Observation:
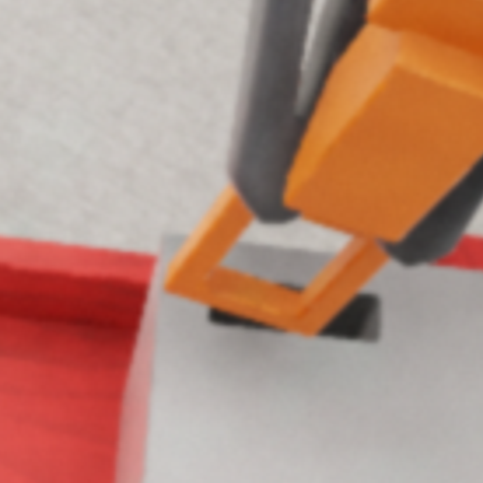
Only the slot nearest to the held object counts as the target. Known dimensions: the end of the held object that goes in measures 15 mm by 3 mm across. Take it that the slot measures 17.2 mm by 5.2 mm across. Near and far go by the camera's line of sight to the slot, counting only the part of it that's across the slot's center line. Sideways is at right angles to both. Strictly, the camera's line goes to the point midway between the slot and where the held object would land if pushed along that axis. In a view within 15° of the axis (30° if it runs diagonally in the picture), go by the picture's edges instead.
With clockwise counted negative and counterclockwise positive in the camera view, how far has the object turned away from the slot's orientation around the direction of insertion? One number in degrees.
-6°

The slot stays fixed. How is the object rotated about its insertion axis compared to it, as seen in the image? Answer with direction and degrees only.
clockwise 6 degrees

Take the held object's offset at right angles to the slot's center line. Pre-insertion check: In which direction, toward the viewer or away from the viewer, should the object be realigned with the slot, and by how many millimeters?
Away from the viewer, 6 mm

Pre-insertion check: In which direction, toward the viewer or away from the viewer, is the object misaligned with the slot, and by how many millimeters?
Toward the viewer, 6 mm

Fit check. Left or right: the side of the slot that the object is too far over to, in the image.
Left

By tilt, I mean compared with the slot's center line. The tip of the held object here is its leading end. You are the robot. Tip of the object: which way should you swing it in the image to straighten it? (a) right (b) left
a
